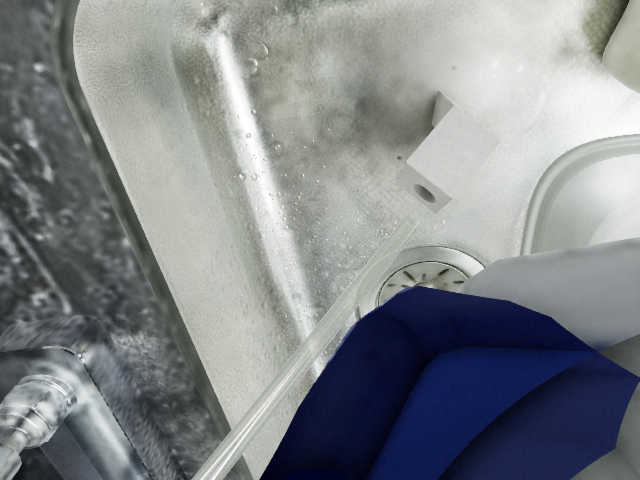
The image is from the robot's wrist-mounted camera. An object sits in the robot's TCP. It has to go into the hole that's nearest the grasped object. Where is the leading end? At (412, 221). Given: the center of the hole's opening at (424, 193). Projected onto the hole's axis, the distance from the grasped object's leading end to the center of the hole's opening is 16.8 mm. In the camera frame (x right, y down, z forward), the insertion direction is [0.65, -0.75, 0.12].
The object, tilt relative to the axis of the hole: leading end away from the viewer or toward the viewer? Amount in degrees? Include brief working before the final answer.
If it were straight, the object would be seen about 73° from end-on
It's seen about 57° from end-on
Its back end leans 73 - 57 = 16° toward the viewer, so its leading end points away from the viewer
Answer: away, 16°
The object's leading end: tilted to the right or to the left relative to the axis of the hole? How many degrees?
left, 1°
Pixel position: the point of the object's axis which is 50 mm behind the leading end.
(360, 286)
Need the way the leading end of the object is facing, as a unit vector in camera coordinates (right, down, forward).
[0.62, -0.69, 0.39]
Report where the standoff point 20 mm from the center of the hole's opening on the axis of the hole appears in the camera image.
(402, 220)
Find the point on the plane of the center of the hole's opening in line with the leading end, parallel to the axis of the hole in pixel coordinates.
(431, 199)
